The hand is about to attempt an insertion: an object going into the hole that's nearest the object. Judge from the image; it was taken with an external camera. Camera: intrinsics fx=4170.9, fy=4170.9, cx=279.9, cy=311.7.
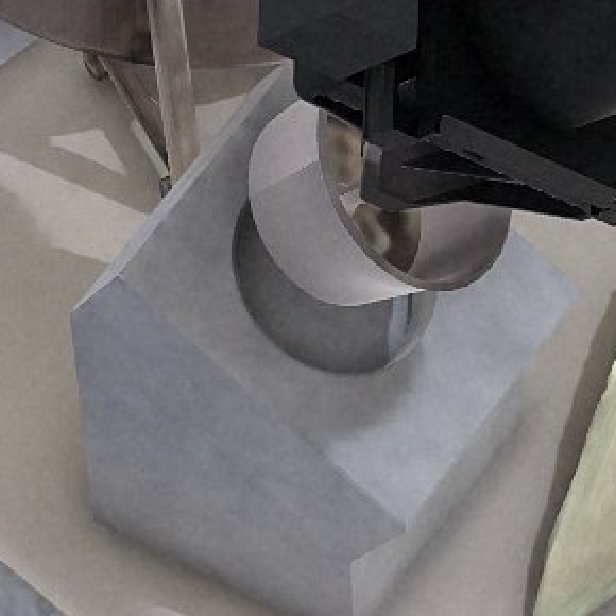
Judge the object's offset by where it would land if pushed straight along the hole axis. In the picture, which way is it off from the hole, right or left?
left
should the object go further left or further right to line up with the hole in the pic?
further right
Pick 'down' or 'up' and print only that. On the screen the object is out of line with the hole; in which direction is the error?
up
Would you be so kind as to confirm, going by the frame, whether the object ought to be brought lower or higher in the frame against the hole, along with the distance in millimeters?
Lower, 9.3 mm
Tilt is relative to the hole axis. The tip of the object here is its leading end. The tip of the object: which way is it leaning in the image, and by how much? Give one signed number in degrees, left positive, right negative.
16°
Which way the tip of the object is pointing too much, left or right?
It points too much to the left.
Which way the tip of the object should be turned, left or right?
It should be turned to the right.
